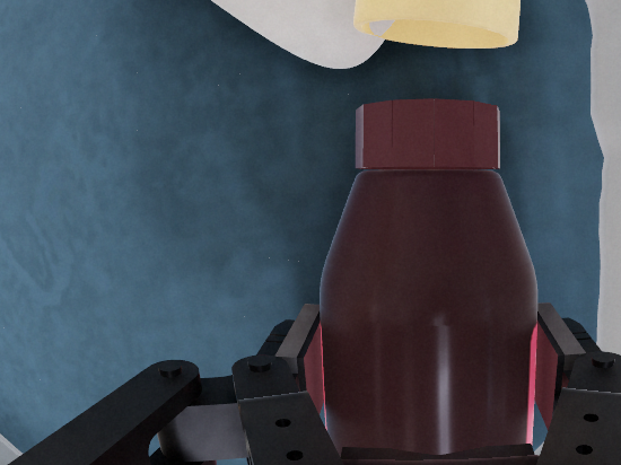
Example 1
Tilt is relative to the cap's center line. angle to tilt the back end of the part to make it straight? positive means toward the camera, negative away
-6°

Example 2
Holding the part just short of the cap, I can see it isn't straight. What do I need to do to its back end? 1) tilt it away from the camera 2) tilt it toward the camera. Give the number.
1

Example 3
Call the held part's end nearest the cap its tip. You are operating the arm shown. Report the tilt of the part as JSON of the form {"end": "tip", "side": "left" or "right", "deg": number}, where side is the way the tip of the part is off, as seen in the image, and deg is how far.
{"end": "tip", "side": "left", "deg": 5}
